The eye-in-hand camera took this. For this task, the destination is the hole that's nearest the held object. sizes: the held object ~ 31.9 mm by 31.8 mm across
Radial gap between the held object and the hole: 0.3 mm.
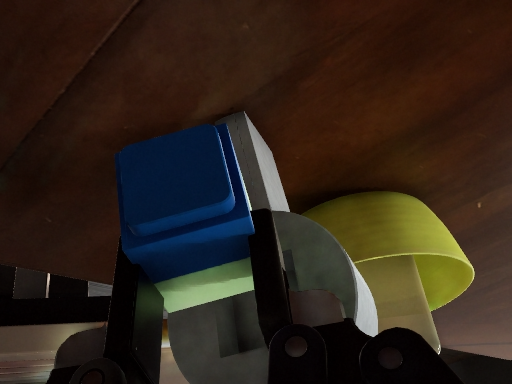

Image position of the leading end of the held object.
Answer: (210, 253)

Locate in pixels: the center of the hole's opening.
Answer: (256, 302)

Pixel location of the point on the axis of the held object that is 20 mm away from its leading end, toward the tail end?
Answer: (194, 220)

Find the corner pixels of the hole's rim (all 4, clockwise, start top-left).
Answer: (211, 273), (291, 248), (308, 335), (220, 358)

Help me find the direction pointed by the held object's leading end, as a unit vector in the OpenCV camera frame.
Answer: [0.16, 0.57, 0.81]

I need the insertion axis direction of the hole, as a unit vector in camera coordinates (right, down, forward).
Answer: [0.37, 0.45, 0.81]

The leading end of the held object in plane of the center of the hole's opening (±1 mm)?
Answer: No

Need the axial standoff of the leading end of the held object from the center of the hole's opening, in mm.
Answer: 34 mm

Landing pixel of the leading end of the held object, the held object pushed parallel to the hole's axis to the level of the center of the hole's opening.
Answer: (251, 287)

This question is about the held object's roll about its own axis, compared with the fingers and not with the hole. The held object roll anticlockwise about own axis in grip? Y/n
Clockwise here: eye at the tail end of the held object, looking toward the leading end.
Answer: Yes

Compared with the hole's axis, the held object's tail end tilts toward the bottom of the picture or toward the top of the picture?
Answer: Up

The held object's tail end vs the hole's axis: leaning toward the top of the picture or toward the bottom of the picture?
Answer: Up

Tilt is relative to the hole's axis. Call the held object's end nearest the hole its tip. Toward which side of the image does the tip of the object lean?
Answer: Left

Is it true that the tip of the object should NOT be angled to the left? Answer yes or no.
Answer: yes

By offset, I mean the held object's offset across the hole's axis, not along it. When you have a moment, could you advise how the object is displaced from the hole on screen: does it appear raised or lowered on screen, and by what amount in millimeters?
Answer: Raised, 6 mm

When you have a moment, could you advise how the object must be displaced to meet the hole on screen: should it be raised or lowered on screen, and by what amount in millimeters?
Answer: Lowered, 6 mm

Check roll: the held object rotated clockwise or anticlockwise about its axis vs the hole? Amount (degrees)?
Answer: Anticlockwise, 5°

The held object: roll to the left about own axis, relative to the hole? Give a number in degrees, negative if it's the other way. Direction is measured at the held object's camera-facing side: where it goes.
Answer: -5
